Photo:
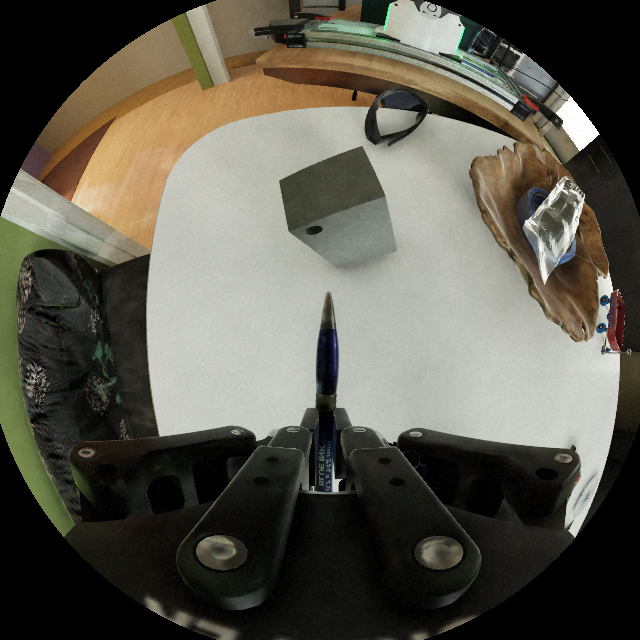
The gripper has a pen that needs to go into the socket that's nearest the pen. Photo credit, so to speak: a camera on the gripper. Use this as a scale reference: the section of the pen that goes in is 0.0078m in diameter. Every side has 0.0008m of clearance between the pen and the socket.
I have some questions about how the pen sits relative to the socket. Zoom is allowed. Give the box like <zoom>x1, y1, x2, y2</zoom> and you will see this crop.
<zoom>230, 180, 430, 380</zoom>
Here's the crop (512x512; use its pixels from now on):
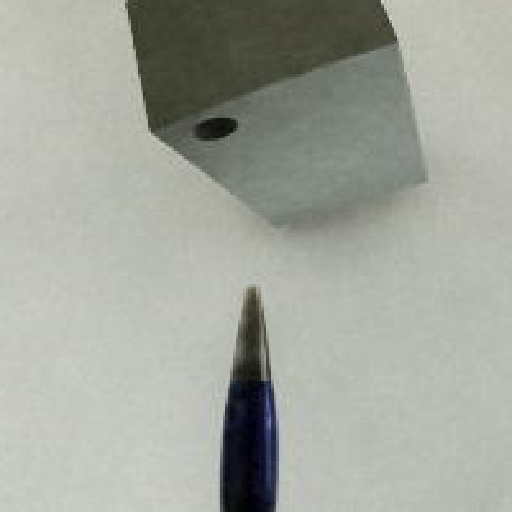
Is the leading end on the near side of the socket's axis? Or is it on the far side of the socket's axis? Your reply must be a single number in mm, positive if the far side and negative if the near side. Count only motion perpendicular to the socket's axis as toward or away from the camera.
6.0
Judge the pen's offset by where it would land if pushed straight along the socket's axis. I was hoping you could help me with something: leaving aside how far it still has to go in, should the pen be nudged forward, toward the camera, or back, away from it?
forward
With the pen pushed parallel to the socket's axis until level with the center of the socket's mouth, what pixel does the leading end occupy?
[218, 141]
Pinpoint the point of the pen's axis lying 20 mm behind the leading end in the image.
[250, 387]
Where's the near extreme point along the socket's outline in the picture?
[212, 118]
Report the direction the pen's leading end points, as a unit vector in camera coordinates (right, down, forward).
[0.02, -0.99, 0.11]
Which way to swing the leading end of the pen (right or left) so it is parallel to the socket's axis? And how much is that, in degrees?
left, 13°
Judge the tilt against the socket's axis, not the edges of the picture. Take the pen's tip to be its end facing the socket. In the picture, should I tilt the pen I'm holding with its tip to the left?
Yes
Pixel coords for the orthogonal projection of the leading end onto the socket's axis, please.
[250, 279]
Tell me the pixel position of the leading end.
[252, 286]
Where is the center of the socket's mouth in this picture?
[215, 129]
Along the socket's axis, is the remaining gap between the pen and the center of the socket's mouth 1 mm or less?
no
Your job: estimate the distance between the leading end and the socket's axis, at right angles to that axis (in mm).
6.0 mm
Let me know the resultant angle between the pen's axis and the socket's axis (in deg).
13°
